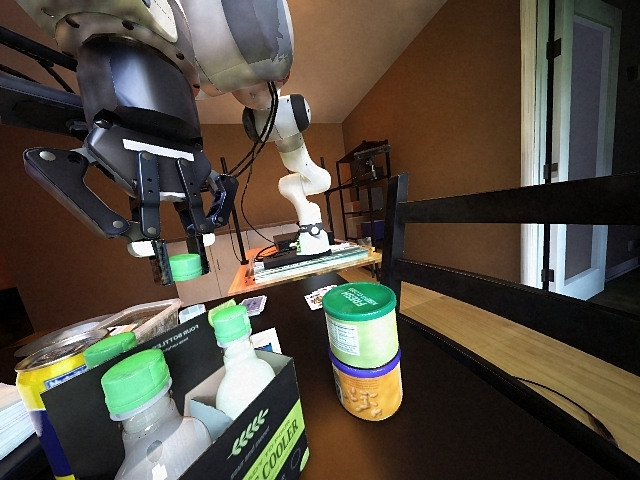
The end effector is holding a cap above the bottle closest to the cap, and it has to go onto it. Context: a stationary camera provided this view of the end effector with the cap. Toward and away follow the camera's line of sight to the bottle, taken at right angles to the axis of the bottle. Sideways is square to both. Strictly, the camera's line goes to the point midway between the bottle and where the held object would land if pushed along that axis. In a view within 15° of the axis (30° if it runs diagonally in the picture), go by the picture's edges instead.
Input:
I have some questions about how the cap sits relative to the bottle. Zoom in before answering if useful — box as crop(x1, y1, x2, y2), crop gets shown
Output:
crop(140, 250, 240, 350)
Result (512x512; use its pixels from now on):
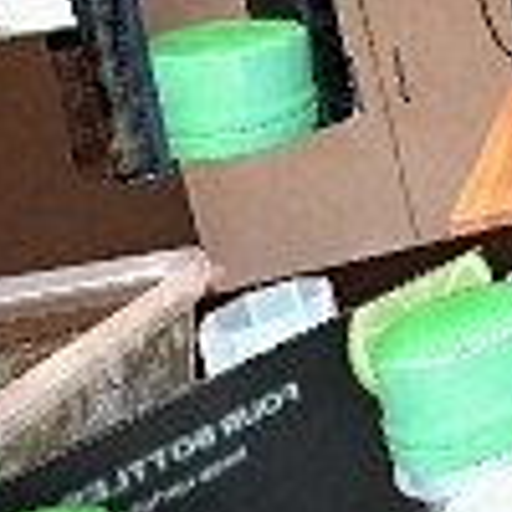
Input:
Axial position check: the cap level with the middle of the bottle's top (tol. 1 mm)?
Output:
No
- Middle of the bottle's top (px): (265, 305)
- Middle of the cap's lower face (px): (232, 131)
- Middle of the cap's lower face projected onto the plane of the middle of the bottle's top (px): (276, 303)
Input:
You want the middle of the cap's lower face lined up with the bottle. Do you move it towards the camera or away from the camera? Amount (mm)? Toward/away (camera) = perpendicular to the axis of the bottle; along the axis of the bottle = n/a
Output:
Unclear from this view: somewhere between 8 mm towards and 4 mm away. A closer look or another angle would help.
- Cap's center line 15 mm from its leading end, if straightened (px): (211, 49)
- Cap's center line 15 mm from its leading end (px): (223, 49)
